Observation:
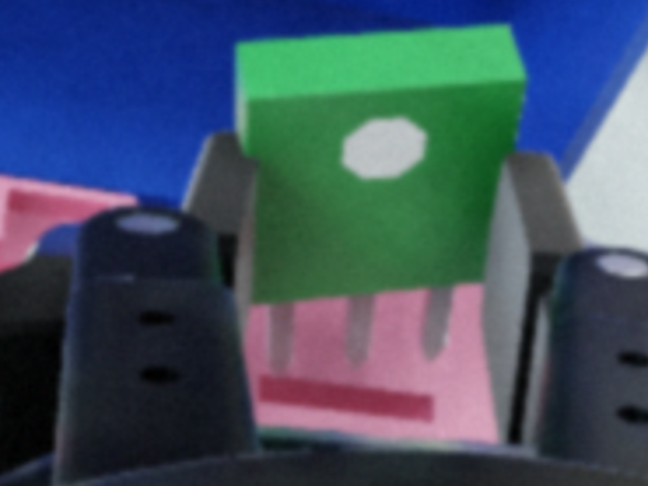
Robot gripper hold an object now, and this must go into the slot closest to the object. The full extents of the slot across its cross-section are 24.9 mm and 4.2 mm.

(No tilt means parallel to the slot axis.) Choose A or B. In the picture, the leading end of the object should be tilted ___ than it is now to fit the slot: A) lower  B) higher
B

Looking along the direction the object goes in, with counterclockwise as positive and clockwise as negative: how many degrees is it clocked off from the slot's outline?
9°

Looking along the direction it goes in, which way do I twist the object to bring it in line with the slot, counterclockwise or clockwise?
Twist it 9° clockwise.

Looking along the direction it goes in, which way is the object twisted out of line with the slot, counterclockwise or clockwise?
It's twisted 9° counterclockwise out of line.

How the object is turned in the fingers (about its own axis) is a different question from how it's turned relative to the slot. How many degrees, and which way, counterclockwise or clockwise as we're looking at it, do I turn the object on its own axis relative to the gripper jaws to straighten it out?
13 degrees clockwise

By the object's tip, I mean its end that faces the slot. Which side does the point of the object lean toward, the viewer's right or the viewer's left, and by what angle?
The viewer's right, 13°

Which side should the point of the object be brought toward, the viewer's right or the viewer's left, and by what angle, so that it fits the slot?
The viewer's left, 13°

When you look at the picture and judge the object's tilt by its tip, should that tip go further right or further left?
The tip should go further left.

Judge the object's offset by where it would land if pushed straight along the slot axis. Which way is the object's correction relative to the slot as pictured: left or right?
Right

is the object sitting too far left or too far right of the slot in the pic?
too far left

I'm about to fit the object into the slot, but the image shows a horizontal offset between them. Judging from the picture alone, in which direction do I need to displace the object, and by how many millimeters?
Right, 2 mm.
